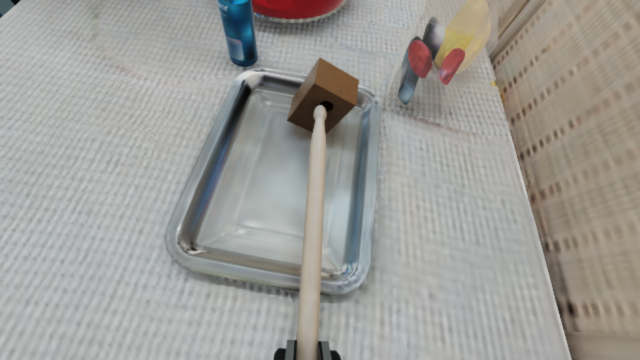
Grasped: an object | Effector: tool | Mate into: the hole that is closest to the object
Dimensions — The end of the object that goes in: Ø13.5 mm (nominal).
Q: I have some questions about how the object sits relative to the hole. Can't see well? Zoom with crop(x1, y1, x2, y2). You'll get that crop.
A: crop(290, 70, 390, 170)
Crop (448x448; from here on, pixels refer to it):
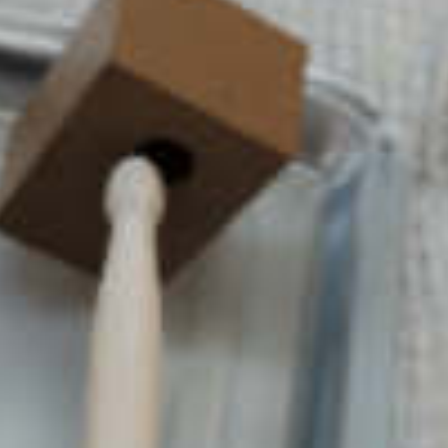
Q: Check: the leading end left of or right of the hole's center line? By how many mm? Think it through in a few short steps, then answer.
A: Leading end at (136, 163), hole at (164, 161)
Gap along the axis ≈ 1.7 mm
Pushed straight in, it lands at (137, 157)
Its miss has a component of 26.7 px left
Scale that way ≈ 4.28 px/mm
Offset = 26.7 / 4.28 = 6.2 mm
Answer: 6.2 mm left
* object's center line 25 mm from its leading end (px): (132, 249)
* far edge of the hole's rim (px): (160, 182)
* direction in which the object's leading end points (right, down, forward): [0.04, -0.90, 0.44]
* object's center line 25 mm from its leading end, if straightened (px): (121, 246)
